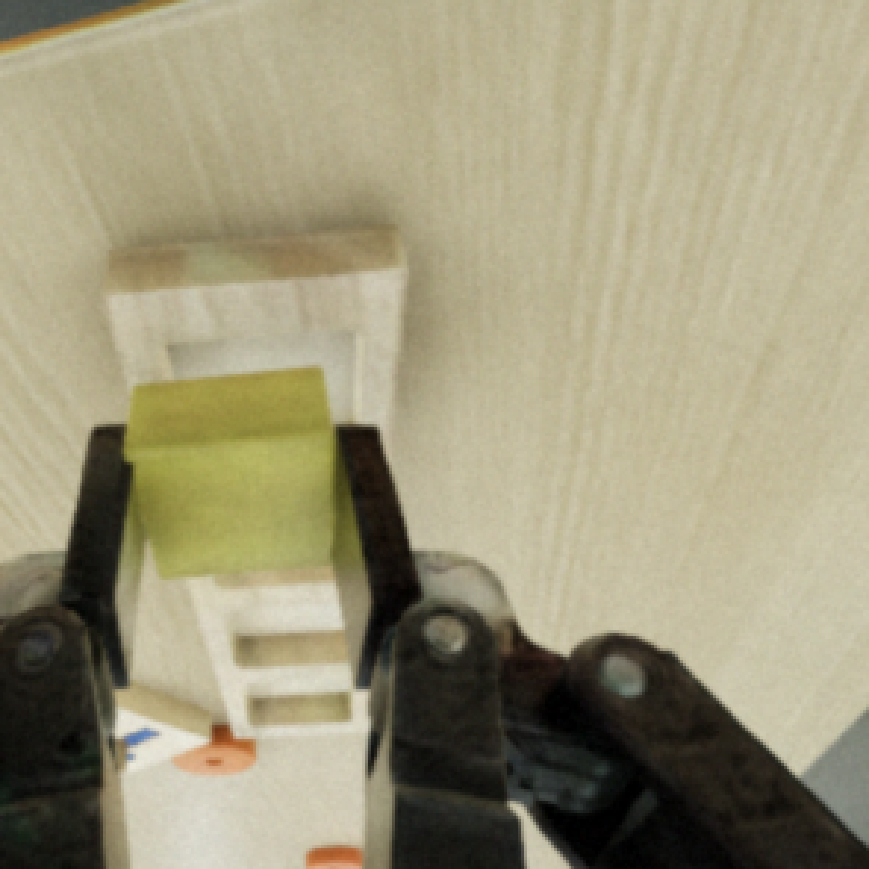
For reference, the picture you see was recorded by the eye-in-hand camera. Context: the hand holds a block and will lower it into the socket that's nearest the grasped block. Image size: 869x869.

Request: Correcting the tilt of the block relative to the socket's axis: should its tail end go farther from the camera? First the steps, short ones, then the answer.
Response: If it were straight, the block would be seen about 48° from end-on
It's seen about 41° from end-on
Its tail end leans 48 - 41 = 7° closer to the camera, so its leading end points farther from the camera
So: yes

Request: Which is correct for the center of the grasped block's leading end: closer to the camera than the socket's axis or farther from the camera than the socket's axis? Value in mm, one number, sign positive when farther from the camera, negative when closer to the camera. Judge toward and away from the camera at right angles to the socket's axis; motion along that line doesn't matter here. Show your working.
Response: Leading end at (236, 443), socket at (265, 408)
Gap along the axis ≈ 21.8 mm
Pushed straight in, it lands at (235, 358)
Its miss has a component of 51.1 px closer to the camera
Scale that way ≈ 3.66 px/mm
Offset = 51.1 / 3.66 = 14.0 mm
So: -14.0

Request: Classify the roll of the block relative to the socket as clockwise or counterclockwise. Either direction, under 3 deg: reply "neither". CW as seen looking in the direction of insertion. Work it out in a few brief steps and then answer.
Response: Across its leading end, its midline runs from (148, 451) to (326, 434)
Matched to the socket, that would run from (148, 450) to (326, 435)
So it's rolled about 1° counterclockwise
So: neither

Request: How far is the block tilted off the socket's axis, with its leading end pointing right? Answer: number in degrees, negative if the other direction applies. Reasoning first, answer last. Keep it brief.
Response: Leading end at (236, 443)
10 mm back along its center line: (237, 483)
If it were straight, that would be at (237, 488)
The difference has a component of 0.3 px right
At about 6.02 px/mm, that's 0.3 / 6.02 = 0.0 mm
Its tail end leans asin(0.0 / 10) = 0° that way
So: 0

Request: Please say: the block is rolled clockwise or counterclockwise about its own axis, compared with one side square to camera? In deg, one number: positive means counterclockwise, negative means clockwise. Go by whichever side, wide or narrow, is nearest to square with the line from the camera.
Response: +6

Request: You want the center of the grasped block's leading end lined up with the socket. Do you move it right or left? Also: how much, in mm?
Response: right, 5.7 mm

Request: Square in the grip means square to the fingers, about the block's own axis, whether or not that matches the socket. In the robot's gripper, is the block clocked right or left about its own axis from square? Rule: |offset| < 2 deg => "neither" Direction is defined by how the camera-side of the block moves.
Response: left
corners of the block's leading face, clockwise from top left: (130, 381), (323, 362), (329, 496), (164, 511)
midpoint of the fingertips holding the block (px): (236, 463)
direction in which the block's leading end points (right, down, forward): [-0.02, -0.71, 0.71]
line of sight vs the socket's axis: 45 deg
